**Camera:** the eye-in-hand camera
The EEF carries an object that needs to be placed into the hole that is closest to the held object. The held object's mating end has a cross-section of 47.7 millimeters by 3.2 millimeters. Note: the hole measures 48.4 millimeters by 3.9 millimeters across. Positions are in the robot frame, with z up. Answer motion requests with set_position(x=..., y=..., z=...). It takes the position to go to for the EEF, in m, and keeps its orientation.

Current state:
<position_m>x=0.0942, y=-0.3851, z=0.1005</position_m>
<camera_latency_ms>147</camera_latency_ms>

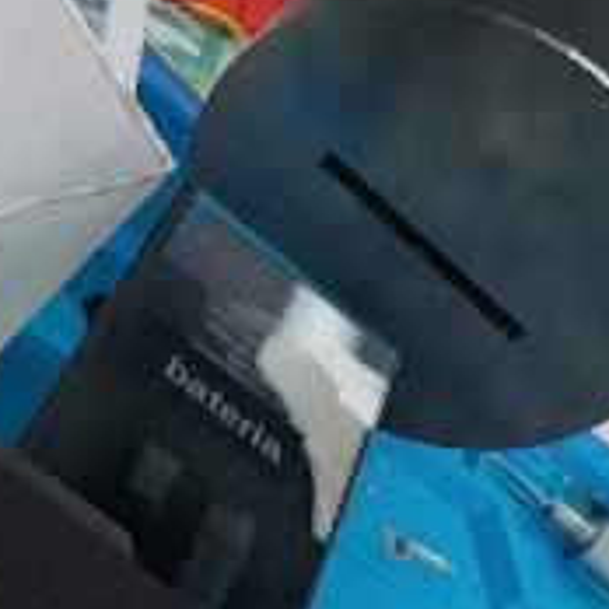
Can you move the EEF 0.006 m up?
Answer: set_position(x=0.0942, y=-0.3851, z=0.1065)
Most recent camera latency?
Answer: 147 ms
